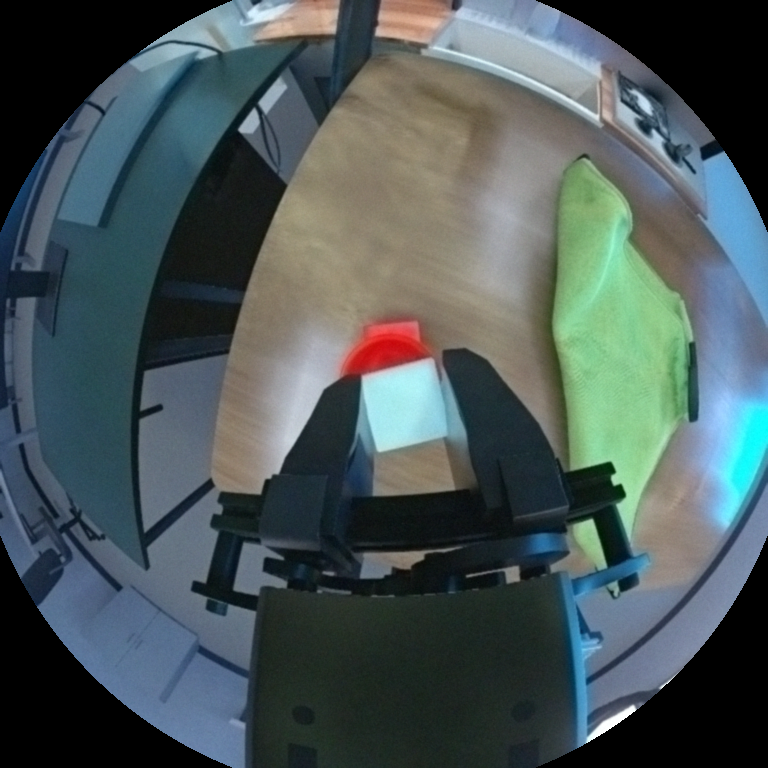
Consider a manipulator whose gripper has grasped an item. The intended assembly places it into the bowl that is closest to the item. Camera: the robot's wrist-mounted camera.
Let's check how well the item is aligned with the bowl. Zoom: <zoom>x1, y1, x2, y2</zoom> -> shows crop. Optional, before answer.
<zoom>320, 280, 510, 470</zoom>
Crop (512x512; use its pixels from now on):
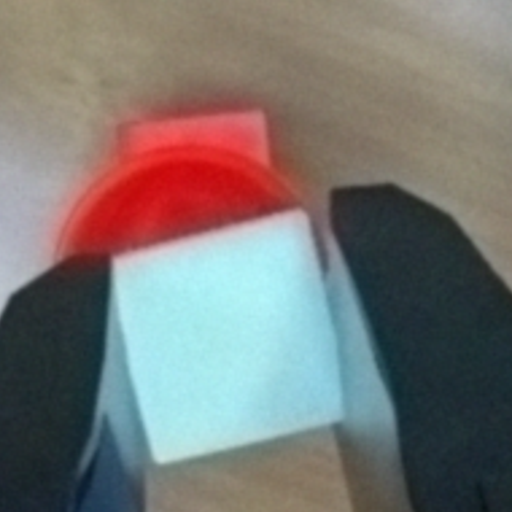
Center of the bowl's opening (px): (190, 287)
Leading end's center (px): (230, 315)
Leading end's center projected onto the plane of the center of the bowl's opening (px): (231, 283)
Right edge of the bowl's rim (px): (318, 289)
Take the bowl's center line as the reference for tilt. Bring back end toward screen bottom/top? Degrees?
Toward screen bottom, 7°
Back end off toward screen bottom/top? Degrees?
Toward screen top, 7°
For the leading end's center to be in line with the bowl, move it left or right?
Left
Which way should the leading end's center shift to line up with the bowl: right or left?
Left
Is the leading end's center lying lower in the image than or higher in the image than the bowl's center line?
Higher
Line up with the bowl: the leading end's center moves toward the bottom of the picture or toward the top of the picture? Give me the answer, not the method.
Down
